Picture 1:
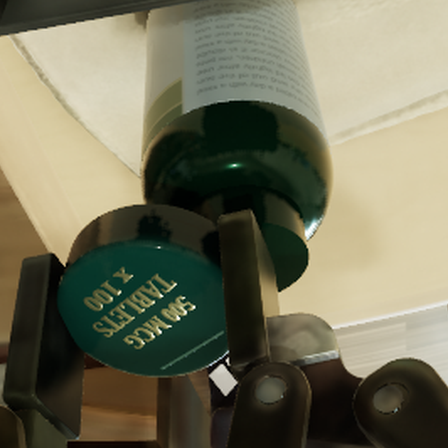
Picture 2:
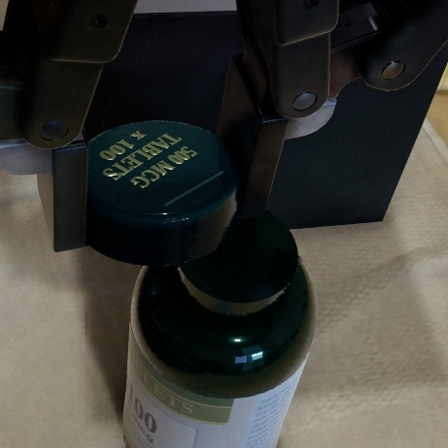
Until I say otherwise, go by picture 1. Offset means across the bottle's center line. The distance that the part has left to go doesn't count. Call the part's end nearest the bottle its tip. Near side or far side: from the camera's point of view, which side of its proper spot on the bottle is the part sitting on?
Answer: Near side

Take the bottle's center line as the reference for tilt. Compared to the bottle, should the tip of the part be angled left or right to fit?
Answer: Left.

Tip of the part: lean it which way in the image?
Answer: Left

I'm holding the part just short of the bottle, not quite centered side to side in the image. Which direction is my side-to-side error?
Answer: Leftward.

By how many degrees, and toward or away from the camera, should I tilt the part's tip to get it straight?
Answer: 13.2 degrees, toward the camera.

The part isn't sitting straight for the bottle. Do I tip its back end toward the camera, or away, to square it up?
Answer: Away

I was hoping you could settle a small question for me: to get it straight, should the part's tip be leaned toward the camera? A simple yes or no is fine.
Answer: Yes
